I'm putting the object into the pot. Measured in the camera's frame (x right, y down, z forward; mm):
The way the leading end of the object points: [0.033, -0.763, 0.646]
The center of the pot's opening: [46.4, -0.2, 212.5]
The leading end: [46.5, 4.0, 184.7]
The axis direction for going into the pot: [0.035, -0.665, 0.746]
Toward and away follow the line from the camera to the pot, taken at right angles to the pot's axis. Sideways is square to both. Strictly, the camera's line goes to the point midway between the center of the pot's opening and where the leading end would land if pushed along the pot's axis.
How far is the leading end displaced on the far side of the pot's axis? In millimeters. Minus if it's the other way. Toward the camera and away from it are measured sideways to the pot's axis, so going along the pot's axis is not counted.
-14.4
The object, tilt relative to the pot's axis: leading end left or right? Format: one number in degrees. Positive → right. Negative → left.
2
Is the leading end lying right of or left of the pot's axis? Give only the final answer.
right
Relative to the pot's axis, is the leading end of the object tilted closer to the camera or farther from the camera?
closer
